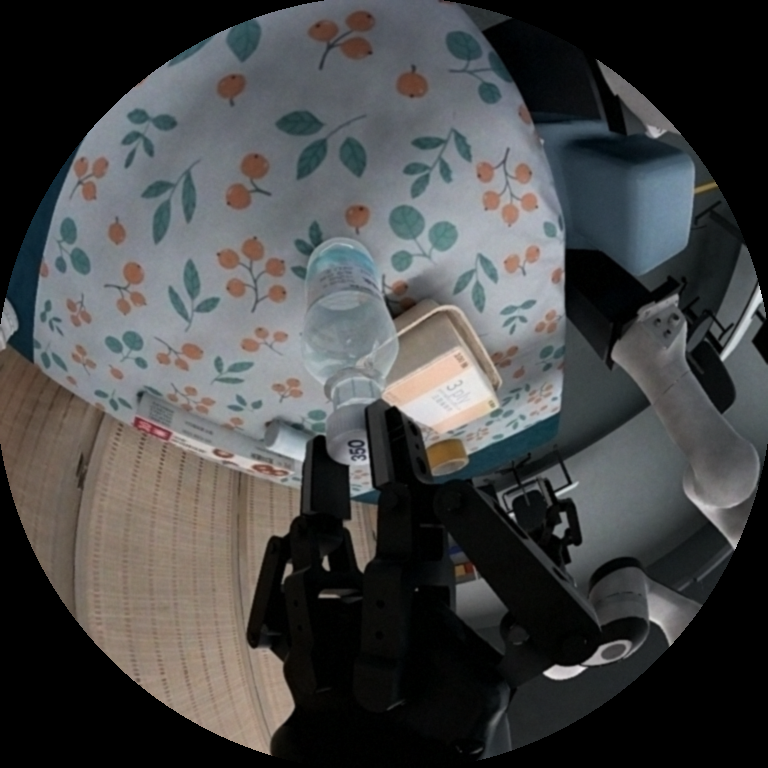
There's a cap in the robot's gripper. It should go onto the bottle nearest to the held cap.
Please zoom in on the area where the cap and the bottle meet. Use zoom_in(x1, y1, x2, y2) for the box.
zoom_in(310, 370, 410, 470)
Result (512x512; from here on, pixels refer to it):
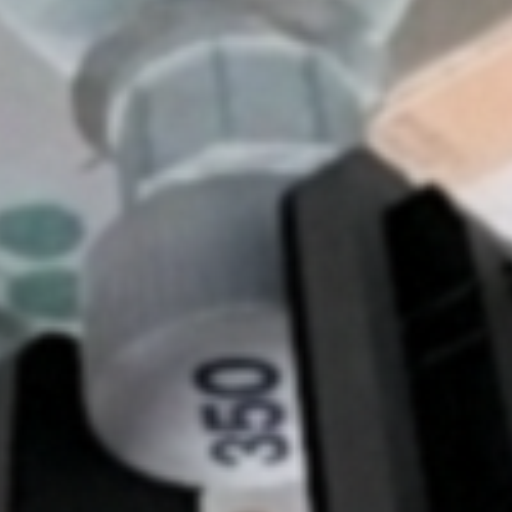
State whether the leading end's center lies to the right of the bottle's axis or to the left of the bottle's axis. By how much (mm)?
1.8 mm left
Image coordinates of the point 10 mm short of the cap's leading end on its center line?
(252, 367)
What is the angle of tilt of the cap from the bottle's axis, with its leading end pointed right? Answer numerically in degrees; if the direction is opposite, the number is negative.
0
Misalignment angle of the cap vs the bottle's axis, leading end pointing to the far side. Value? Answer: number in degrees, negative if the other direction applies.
7
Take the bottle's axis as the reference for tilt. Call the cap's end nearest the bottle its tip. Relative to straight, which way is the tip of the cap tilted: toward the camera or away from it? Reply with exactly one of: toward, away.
away
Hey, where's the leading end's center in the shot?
(240, 277)
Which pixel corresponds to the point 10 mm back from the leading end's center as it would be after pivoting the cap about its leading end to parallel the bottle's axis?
(254, 373)
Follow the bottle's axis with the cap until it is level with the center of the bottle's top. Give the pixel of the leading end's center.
(232, 219)
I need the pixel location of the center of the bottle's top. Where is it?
(250, 215)
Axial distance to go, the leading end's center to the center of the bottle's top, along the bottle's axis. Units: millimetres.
6.4 mm
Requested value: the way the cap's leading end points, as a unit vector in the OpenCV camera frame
[-0.17, -0.69, 0.70]
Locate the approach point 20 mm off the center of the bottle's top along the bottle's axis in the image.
(280, 406)
